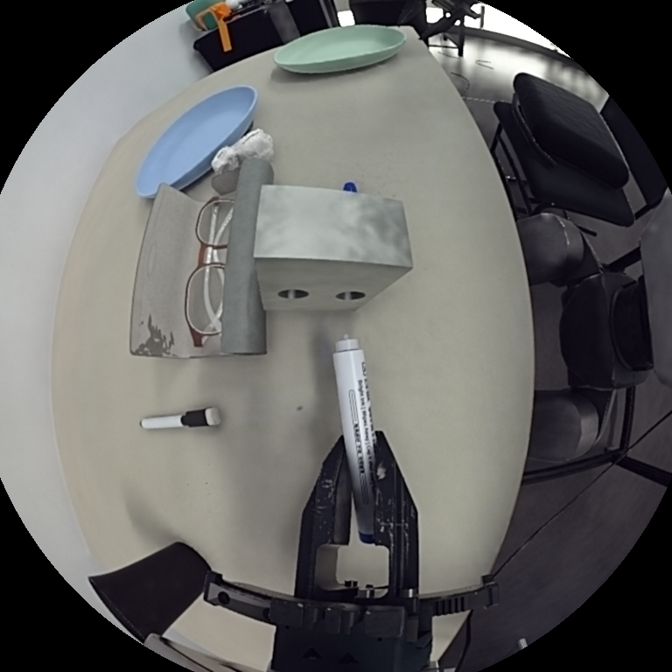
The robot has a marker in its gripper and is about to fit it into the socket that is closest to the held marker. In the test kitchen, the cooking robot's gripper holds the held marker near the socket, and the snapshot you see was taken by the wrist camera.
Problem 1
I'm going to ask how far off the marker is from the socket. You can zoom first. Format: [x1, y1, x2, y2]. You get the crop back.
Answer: [220, 240, 450, 470]
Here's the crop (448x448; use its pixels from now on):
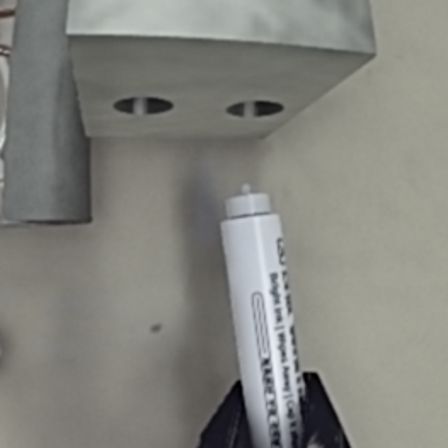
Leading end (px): (245, 184)
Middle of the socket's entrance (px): (255, 109)
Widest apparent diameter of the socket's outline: 59 px
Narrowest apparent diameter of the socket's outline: 16 px
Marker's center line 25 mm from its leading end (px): (260, 292)
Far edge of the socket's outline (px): (255, 117)
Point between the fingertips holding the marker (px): (277, 378)
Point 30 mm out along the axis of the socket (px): (260, 229)
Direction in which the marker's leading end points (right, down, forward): [-0.13, -0.98, 0.15]
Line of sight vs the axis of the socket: 74°
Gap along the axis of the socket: 1.98 cm
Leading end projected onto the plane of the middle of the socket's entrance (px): (241, 101)
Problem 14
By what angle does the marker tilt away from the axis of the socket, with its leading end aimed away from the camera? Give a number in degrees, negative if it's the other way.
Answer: 1
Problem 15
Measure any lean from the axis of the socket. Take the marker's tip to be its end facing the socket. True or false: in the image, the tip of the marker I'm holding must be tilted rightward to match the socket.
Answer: True
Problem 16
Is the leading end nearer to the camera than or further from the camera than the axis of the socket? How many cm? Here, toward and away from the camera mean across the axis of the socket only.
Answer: 0.72 cm nearer
